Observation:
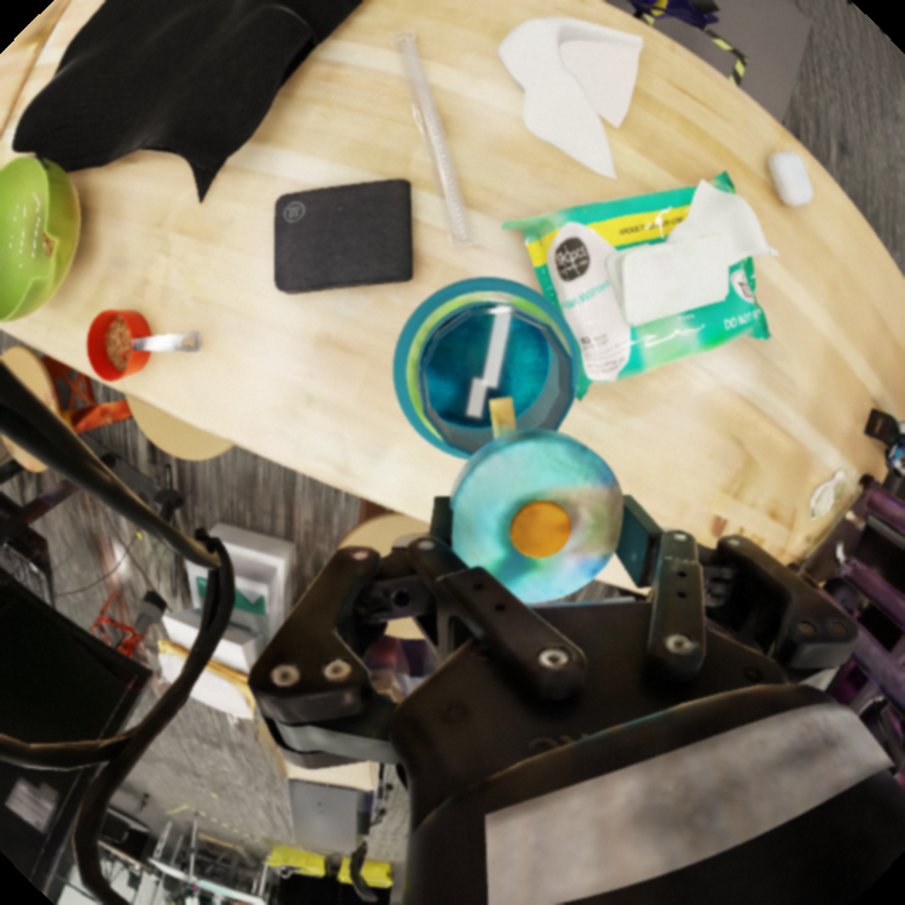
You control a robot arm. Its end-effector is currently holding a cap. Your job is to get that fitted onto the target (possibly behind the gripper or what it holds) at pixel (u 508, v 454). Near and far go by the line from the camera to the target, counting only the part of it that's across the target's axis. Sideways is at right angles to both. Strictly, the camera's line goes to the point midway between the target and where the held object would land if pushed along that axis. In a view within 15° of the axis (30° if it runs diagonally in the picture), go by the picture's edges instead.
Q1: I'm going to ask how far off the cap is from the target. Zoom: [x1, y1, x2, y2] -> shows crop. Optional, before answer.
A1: [350, 350, 710, 710]
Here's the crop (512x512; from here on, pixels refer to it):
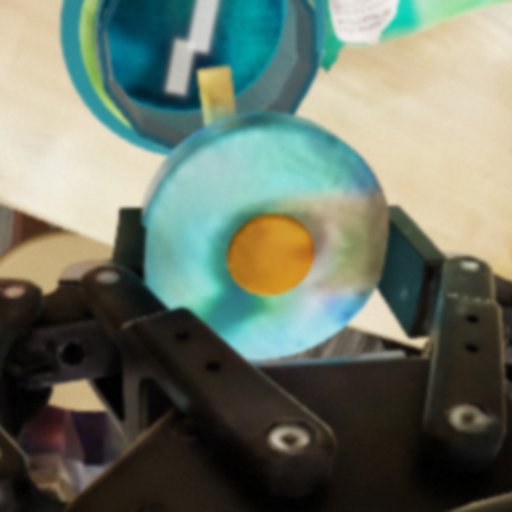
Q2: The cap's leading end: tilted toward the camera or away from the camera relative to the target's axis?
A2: away
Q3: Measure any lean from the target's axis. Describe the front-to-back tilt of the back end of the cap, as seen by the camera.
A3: Leaning toward the camera
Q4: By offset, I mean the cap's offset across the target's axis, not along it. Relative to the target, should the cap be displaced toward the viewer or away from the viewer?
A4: Toward the viewer
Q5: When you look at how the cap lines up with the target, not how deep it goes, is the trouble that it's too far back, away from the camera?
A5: Yes
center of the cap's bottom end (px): (259,230)
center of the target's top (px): (225,147)
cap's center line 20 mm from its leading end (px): (273,257)
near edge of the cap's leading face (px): (212,121)
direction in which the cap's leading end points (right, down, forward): [0.01, -0.21, 0.98]
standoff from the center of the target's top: 6.5 mm
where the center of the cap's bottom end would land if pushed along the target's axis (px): (255,220)
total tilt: 8°
